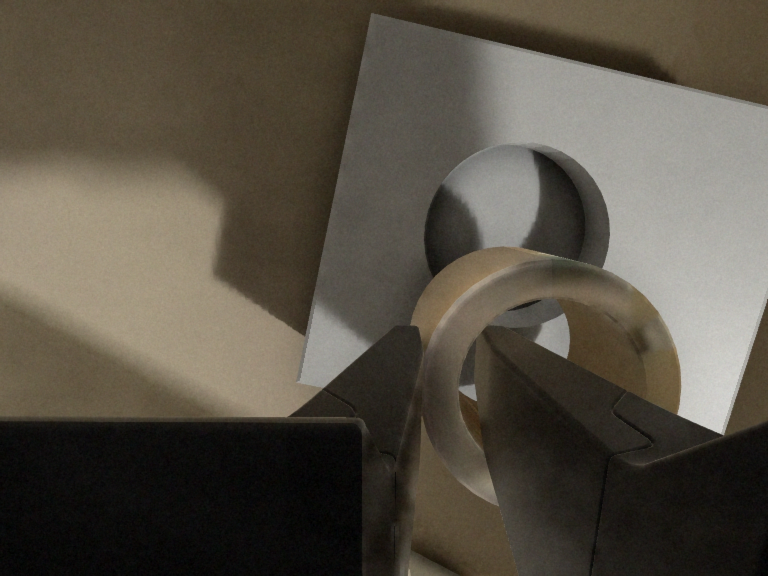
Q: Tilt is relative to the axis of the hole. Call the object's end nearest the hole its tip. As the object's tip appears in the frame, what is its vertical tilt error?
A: Tip tilted down
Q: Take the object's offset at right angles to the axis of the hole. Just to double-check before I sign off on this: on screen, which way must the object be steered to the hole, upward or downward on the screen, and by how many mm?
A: Upward, 20.8 mm
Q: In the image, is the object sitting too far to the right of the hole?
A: No
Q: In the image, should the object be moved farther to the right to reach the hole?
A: Yes
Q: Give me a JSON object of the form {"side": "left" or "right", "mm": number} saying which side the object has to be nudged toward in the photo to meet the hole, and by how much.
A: {"side": "right", "mm": 4.6}
